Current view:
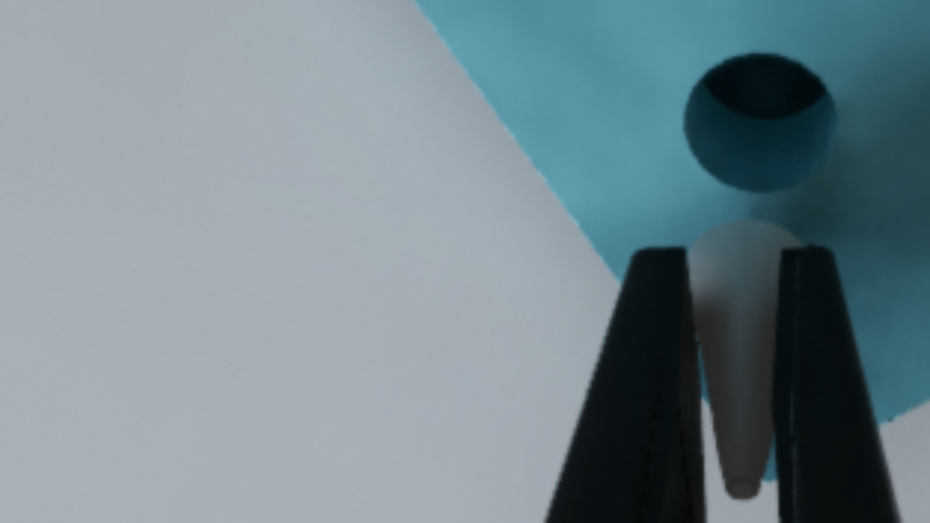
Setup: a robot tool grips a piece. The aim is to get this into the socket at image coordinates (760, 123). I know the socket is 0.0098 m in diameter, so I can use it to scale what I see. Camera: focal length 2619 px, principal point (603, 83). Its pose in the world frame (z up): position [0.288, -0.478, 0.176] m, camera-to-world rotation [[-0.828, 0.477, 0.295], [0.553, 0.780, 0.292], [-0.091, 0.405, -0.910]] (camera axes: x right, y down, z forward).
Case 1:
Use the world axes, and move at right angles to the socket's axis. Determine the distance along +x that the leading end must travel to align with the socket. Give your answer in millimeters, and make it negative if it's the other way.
-4.8

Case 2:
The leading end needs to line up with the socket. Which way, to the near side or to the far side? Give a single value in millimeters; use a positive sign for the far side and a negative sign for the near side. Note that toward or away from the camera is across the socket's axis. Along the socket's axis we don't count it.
-8.0

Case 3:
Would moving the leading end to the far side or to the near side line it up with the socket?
Near side

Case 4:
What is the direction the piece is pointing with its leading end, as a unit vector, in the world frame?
[-0.13, -0.23, -0.96]

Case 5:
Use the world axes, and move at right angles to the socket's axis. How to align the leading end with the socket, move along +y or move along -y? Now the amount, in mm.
6.4 mm -y

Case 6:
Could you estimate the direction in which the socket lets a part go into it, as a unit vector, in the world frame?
[0.00, 0.00, -1.00]

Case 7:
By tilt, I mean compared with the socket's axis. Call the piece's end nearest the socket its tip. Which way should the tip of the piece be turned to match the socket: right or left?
Right

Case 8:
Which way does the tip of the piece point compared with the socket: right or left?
Left

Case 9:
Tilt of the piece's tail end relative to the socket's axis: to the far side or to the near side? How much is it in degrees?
15.4° to the far side

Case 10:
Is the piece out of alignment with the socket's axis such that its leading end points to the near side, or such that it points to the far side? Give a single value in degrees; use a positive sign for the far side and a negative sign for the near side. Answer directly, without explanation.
-15.4
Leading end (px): (748, 264)
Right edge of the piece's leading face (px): (809, 268)
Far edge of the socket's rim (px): (754, 192)
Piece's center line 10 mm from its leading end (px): (745, 376)
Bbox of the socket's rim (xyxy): [684, 53, 837, 192]
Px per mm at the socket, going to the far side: 14.1
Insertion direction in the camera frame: [0.09, -0.40, 0.91]
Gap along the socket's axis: 4.2 mm
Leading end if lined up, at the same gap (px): (758, 151)
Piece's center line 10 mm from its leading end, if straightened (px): (742, 341)
